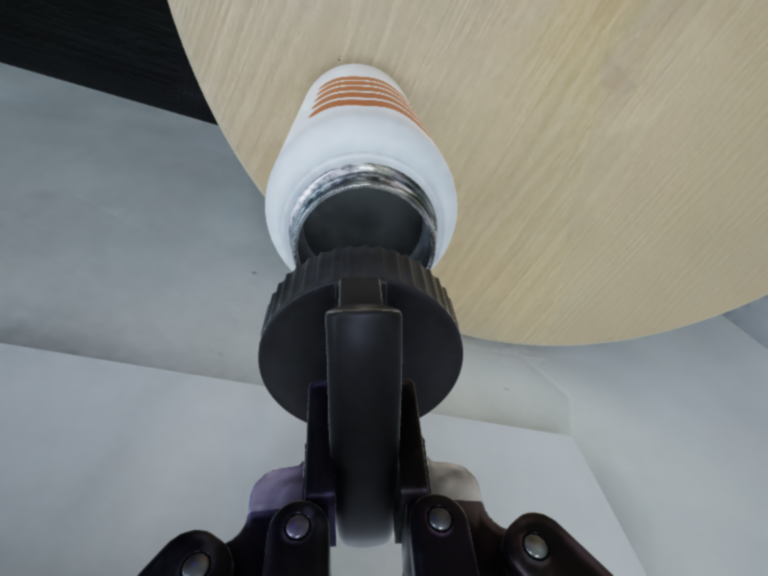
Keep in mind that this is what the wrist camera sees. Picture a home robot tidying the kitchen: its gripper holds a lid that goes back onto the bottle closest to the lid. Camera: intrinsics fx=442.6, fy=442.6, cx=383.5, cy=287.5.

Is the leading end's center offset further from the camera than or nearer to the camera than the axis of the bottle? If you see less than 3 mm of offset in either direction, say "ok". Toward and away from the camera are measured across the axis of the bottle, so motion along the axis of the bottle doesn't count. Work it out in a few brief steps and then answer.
Leading end at [361, 328], bottle at [365, 252]
Gap along the axis ≈ 27.3 mm
Pushed straight on, it lands at [359, 288]
Its miss has a component of 34.9 px further from the camera
Scale that way ≈ 2.1 px/mm
Offset = 34.9 / 2.1 = 16.6 mm
=> further

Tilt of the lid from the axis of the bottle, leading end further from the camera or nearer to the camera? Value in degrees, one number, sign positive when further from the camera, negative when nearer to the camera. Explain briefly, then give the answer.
If it were straight, the lid would be seen about 38° from end-on
It's seen about 38° from end-on
Its tail end leans 38 - 38 = 0°
=> 0
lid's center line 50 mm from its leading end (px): [364, 439]
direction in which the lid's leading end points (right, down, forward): [-0.06, -0.54, 0.84]
